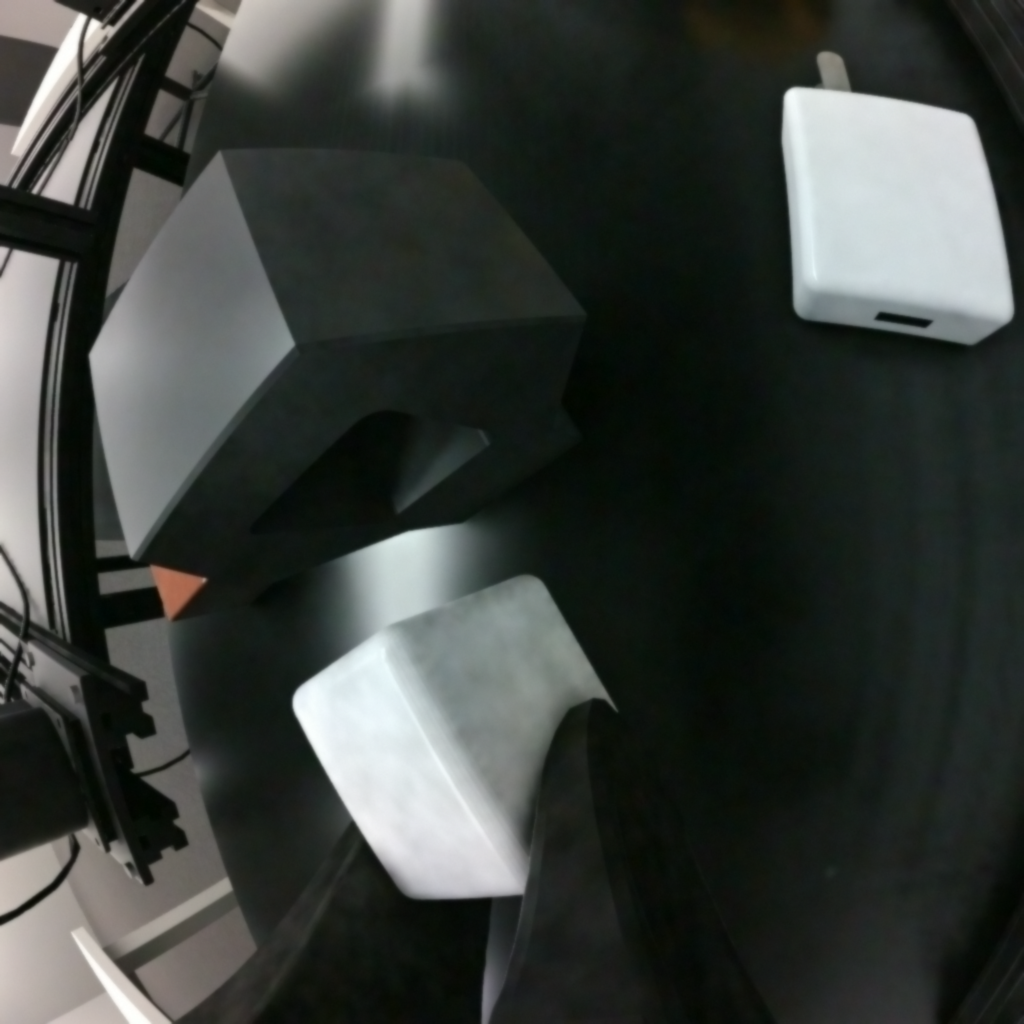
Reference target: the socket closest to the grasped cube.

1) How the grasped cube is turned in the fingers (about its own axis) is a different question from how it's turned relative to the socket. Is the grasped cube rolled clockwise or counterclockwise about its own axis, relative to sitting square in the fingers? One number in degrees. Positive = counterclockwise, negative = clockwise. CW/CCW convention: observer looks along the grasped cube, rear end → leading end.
7.7
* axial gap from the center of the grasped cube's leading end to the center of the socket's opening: 22.2 mm
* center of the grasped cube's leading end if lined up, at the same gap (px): [450, 610]
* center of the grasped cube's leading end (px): [413, 629]

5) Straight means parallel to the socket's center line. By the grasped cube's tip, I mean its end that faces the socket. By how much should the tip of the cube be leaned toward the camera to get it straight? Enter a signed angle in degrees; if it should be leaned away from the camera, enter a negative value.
1.5°

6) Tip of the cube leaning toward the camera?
No
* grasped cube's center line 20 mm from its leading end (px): [482, 752]
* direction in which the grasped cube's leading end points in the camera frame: [-0.49, -0.85, 0.20]
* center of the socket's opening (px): [381, 479]
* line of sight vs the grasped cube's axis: 84.3°
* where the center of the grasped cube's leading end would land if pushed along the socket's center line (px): [346, 497]
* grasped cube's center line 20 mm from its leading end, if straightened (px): [482, 751]

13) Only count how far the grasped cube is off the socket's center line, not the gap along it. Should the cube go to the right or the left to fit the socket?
It should go to the right.

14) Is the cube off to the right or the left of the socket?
It's off to the left.
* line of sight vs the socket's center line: 69.8°

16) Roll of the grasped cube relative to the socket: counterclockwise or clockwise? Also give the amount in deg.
8.7° counterclockwise
